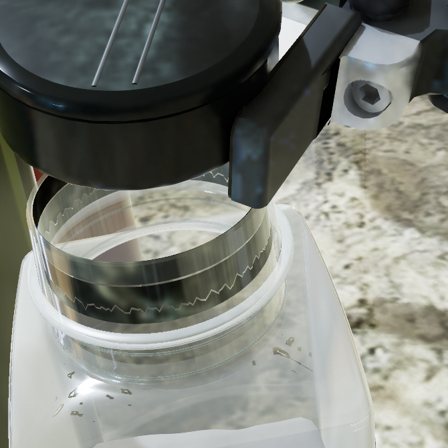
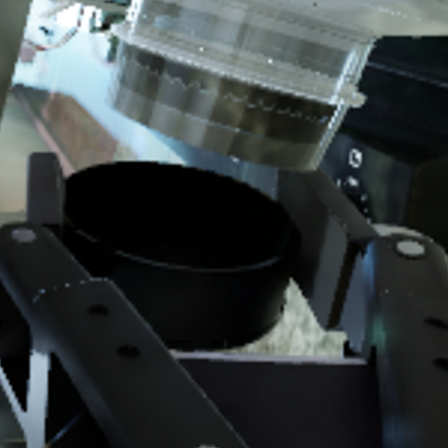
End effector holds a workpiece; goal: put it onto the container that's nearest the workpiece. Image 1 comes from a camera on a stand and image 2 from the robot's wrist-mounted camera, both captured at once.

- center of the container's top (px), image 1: [145, 187]
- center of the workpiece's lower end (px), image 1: [134, 90]
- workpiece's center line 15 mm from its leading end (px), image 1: [128, 25]
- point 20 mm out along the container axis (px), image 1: [129, 97]
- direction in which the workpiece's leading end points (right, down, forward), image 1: [0.08, 0.65, 0.75]
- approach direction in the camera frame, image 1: [0.16, 0.79, 0.59]
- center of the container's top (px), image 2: [207, 132]
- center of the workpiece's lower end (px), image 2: [174, 207]
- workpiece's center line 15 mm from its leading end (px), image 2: [164, 265]
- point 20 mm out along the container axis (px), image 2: [180, 212]
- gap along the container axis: 17.4 mm
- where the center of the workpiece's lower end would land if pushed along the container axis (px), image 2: [198, 134]
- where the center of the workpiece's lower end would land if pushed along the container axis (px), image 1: [148, 165]
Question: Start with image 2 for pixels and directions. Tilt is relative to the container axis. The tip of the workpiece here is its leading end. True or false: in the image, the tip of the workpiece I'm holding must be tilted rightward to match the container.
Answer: True
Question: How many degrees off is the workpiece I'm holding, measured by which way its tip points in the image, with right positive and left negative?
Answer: -8°
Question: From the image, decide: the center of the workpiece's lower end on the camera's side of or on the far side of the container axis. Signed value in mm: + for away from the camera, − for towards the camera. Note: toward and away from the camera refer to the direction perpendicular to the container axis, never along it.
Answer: -7.6
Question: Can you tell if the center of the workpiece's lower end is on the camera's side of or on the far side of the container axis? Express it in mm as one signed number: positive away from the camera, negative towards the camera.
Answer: -7.6
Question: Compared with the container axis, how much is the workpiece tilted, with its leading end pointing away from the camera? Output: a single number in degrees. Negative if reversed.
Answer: -10
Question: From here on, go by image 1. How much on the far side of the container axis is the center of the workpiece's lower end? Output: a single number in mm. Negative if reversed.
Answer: 7.7
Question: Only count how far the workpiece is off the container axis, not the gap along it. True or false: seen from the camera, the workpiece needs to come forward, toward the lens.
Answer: True
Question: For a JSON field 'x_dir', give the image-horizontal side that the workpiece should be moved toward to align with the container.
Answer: left
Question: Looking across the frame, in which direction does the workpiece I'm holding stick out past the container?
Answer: To the right.
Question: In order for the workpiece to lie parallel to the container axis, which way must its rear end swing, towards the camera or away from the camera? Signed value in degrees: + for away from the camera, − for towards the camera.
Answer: 12
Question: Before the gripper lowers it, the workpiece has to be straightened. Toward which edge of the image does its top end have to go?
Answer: Left
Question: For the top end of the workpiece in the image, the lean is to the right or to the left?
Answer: right
